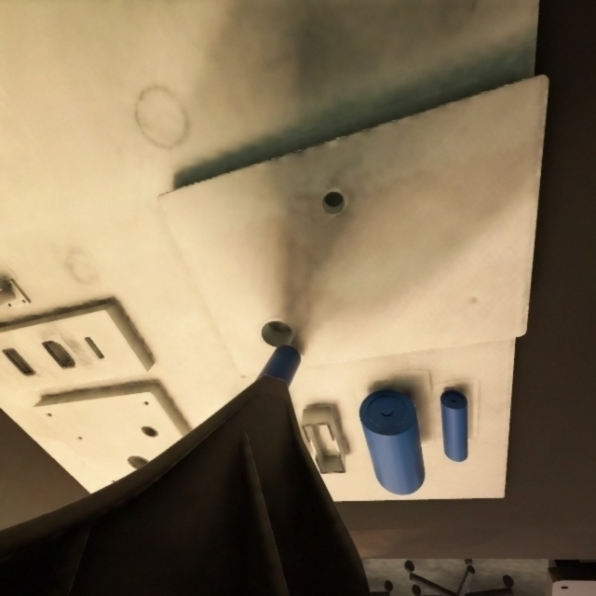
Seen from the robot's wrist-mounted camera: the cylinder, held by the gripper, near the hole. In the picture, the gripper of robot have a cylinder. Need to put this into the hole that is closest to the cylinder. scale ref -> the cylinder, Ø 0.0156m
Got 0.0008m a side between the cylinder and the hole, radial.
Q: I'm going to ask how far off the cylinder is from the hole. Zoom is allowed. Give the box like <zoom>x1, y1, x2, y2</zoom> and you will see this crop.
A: <zoom>220, 290, 340, 410</zoom>
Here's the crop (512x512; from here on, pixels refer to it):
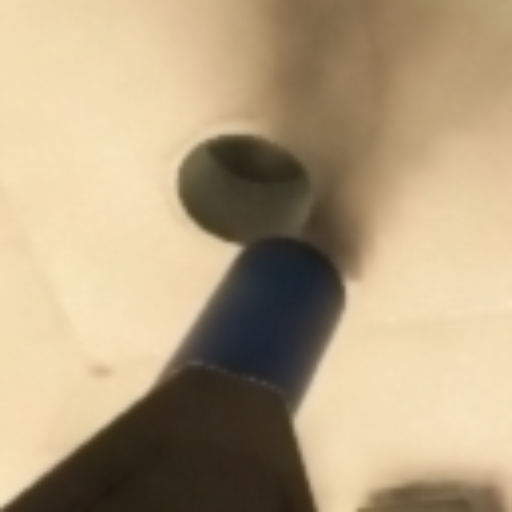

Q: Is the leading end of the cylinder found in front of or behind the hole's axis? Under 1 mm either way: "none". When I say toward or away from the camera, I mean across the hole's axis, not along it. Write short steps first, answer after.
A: Leading end at (288, 288), hole at (244, 191)
Gap along the axis ≈ 3.4 mm
Pushed straight in, it lands at (292, 270)
Its miss has a component of 64.3 px away from the viewer
Scale that way ≈ 6.11 px/mm
Offset = 64.3 / 6.11 = 10.5 mm
Final answer: behind

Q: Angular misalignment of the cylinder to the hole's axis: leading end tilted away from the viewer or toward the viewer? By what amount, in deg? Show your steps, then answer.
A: If it were straight, the cylinder would be seen about 42° from end-on
It's seen about 37° from end-on
Its rear end leans 42 - 37 = 5° toward the viewer, so its leading end points away from the viewer
Final answer: away, 5 degrees

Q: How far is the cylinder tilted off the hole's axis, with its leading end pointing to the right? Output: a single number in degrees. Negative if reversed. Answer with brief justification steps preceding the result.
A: Leading end at (288, 288)
10 mm back along its center line: (263, 332)
If it were straight, that would be at (275, 343)
The difference has a component of 14.6 px to the left
At about 8.29 px/mm, that's 14.6 / 8.29 = 1.8 mm
Its rear end leans asin(1.8 / 10) = 10° that way, so its leading end points to the right
Final answer: 10

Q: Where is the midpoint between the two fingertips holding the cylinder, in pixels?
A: (179, 428)

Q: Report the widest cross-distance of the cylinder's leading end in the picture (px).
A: 122 px

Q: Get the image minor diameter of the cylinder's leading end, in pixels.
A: 99 px

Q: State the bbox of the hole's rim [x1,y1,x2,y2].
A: [177, 134, 311, 245]

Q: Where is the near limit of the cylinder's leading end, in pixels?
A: (302, 239)

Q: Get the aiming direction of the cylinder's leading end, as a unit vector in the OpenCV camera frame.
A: [0.27, -0.35, 0.90]

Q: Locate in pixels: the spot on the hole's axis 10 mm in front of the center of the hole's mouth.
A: (229, 241)
